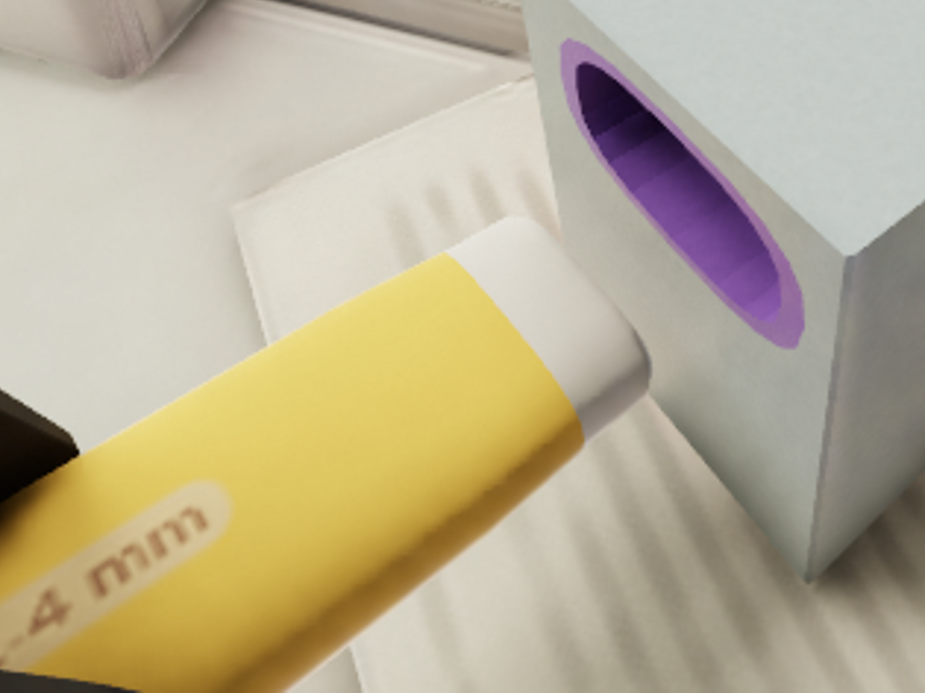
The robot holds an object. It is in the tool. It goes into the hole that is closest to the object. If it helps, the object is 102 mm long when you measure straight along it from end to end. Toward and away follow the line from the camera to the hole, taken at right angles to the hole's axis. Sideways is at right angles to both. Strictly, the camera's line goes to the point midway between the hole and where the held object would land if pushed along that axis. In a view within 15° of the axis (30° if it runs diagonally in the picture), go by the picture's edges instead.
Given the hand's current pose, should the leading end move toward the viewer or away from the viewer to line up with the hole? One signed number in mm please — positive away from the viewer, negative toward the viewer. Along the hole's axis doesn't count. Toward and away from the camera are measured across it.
-18.8

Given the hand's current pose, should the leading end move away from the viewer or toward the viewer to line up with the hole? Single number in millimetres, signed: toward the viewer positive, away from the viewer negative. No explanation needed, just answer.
18.8

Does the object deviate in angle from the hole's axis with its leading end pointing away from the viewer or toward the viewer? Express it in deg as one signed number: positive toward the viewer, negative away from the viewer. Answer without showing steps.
-4

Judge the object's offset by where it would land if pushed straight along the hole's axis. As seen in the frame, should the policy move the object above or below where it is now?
Above

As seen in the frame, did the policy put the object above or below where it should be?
Below
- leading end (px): (585, 295)
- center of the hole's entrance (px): (670, 187)
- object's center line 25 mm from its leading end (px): (362, 446)
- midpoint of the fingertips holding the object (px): (93, 644)
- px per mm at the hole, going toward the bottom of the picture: 10.3
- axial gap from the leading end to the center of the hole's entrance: 7.6 mm
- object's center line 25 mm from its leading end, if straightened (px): (360, 447)
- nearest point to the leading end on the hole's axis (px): (604, 229)
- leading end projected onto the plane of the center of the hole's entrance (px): (643, 256)
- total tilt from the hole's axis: 4 degrees
